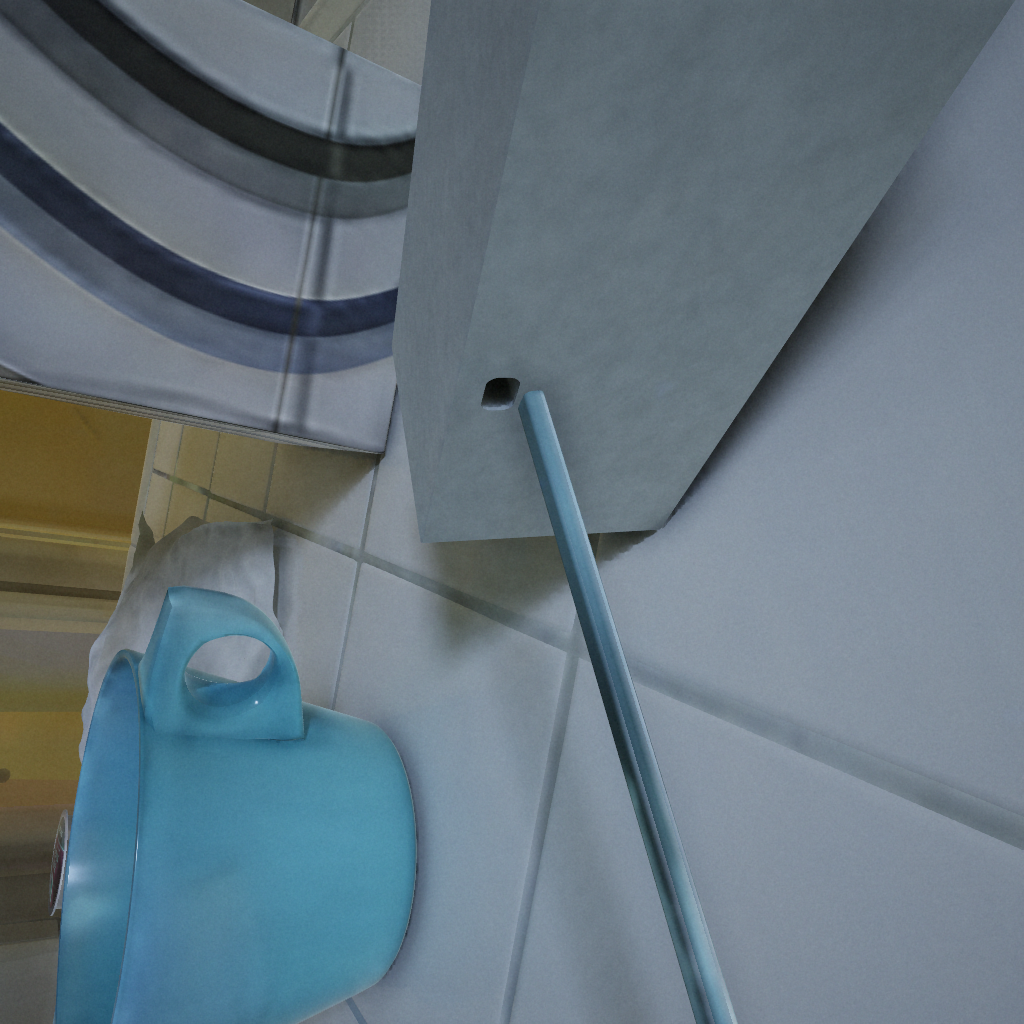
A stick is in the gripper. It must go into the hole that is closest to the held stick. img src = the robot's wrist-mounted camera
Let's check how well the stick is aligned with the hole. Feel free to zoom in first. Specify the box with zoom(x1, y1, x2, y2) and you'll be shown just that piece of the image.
zoom(380, 300, 740, 660)
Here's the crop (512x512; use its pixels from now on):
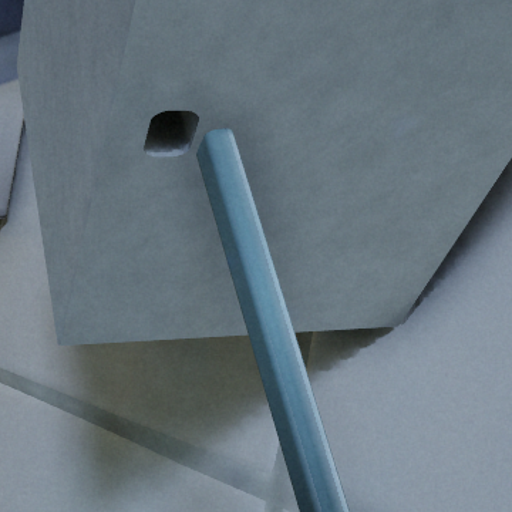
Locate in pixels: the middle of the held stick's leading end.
x=214, y=143
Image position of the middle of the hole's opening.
x=171, y=134
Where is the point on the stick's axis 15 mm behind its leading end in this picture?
x=262, y=303
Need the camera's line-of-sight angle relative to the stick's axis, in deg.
61
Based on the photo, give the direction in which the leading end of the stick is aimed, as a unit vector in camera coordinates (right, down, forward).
[-0.24, -0.89, 0.38]
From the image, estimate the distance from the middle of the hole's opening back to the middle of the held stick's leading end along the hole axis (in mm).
5
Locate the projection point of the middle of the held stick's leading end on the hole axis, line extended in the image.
x=180, y=176
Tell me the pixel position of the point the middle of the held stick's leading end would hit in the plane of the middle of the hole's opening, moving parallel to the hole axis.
x=203, y=101
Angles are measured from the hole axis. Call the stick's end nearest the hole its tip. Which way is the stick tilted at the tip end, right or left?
Left
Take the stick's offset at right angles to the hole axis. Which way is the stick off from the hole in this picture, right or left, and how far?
Right, 3 mm
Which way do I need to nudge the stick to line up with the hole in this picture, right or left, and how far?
Left, 3 mm
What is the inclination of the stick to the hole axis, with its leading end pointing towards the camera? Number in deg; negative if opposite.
9
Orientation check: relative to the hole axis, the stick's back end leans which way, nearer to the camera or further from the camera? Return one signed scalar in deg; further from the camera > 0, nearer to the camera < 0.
9
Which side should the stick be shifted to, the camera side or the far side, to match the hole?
The far side, 3 mm.
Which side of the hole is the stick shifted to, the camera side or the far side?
The camera side, 3 mm.
